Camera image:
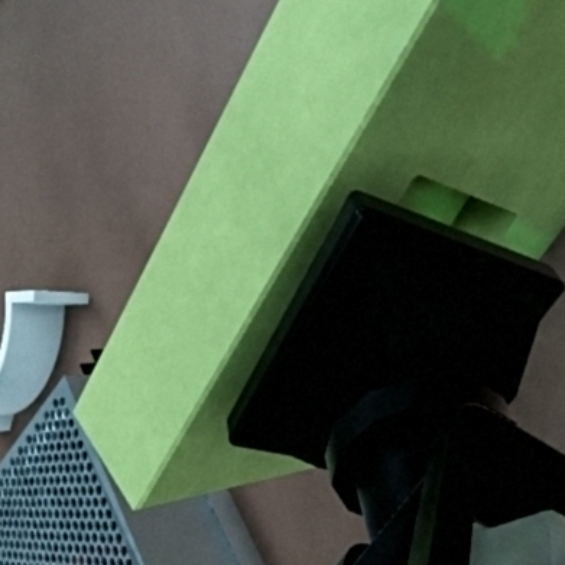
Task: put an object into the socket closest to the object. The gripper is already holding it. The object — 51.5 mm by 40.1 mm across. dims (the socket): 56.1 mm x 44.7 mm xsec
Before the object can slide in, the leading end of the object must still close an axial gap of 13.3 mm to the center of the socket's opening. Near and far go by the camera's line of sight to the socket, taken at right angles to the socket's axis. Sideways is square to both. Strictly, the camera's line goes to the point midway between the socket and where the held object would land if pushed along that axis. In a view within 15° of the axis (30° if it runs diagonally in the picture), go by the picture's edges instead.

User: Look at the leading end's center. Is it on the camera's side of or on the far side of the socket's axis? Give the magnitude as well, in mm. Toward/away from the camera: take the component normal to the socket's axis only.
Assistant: 20.7 mm to the camera's side
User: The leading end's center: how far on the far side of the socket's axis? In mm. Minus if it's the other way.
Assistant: -20.7
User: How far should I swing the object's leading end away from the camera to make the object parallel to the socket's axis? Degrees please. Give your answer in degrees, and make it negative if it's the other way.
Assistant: -25.0
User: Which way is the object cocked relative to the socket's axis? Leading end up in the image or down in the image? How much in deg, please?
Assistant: 17.2° up
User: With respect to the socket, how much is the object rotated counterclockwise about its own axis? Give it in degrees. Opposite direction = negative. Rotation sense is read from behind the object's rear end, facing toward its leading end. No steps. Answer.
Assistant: 7.8
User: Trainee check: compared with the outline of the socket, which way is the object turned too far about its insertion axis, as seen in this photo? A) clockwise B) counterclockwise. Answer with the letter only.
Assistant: B
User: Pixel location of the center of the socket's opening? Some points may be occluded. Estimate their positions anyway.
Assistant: (399, 307)
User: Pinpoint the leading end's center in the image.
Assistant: (383, 343)
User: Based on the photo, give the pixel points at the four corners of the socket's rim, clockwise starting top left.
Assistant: (416, 173), (518, 214), (388, 397), (264, 412)
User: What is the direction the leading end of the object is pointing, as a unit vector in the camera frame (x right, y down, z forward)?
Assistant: [-0.21, -0.63, 0.75]
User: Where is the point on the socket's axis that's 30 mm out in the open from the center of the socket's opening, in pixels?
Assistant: (499, 402)
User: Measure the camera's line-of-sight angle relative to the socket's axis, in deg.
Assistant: 63.2
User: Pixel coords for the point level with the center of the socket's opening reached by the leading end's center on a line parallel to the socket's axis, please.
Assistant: (338, 297)
